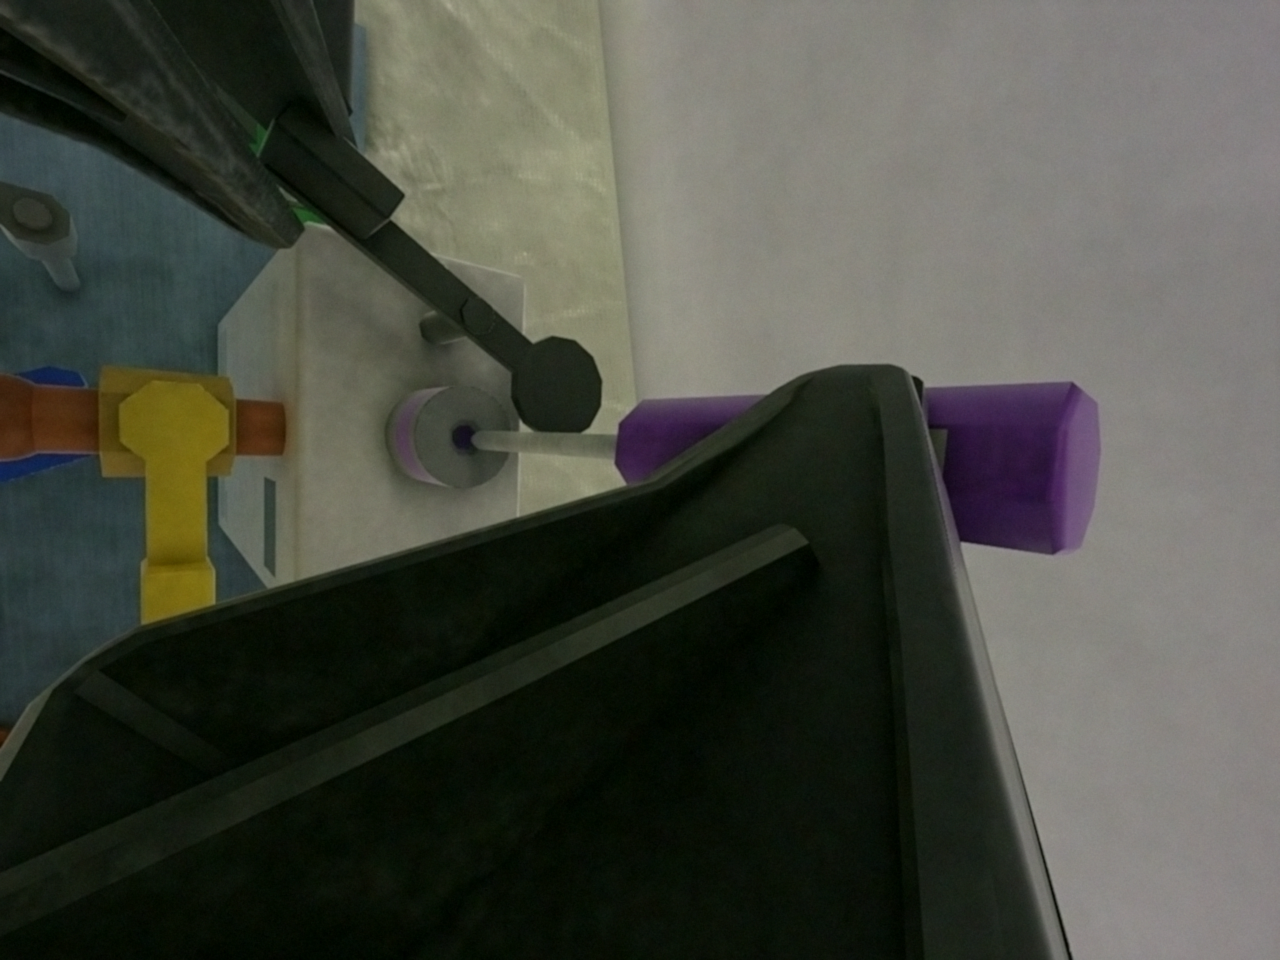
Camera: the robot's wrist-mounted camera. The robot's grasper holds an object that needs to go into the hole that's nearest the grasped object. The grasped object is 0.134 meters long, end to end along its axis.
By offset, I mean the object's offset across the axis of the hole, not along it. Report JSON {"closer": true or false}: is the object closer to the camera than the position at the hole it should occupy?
{"closer": false}
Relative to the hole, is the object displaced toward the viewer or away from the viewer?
Away from the viewer
